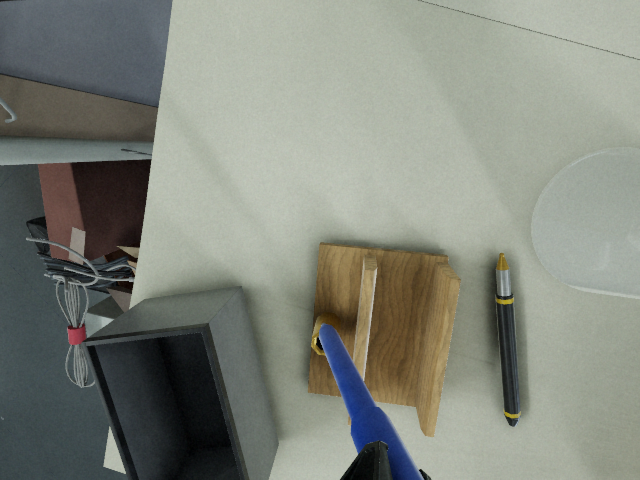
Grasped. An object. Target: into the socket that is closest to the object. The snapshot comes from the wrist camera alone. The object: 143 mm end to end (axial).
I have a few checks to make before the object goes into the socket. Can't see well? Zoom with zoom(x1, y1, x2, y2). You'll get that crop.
zoom(260, 270, 370, 380)
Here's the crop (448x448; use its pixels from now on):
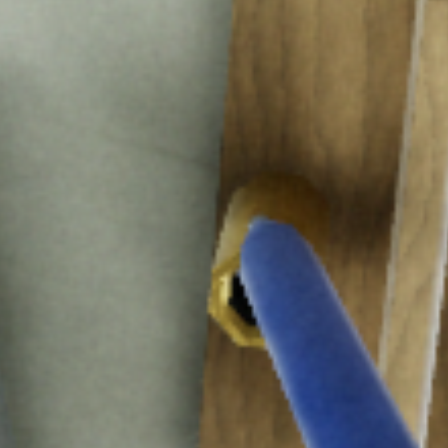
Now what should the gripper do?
Swing the object's tail end 14° left and 8° to the far side, pivoting on its leading end. Move the object 0.0034 m right and 0.0141 m to the far side. Then push it straight in.
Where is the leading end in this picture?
[257, 222]
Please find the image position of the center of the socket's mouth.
[265, 298]
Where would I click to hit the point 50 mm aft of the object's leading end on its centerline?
[328, 375]
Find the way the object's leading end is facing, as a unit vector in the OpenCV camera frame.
[-0.16, -0.14, 0.98]
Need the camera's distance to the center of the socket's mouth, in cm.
24.4 cm
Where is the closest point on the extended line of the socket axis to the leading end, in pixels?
[262, 311]
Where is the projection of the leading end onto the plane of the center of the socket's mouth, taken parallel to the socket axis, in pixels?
[260, 210]
